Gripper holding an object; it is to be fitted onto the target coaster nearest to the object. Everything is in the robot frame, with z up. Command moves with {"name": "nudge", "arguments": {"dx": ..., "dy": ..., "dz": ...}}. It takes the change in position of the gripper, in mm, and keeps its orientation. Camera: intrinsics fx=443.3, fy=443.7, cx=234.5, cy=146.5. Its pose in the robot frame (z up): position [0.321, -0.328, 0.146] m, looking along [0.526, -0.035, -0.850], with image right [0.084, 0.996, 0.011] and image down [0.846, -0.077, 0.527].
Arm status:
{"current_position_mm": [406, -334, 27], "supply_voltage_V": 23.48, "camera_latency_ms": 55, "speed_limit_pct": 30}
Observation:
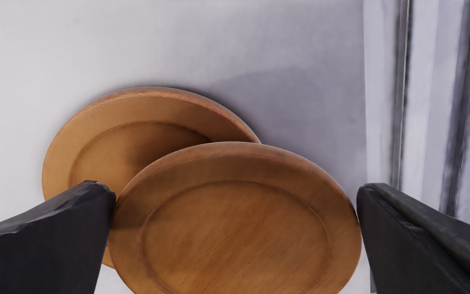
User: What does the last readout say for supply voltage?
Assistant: 23.48 V
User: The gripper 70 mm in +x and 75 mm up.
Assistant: {"name": "nudge", "arguments": {"dx": 70, "dy": 0, "dz": 75}}
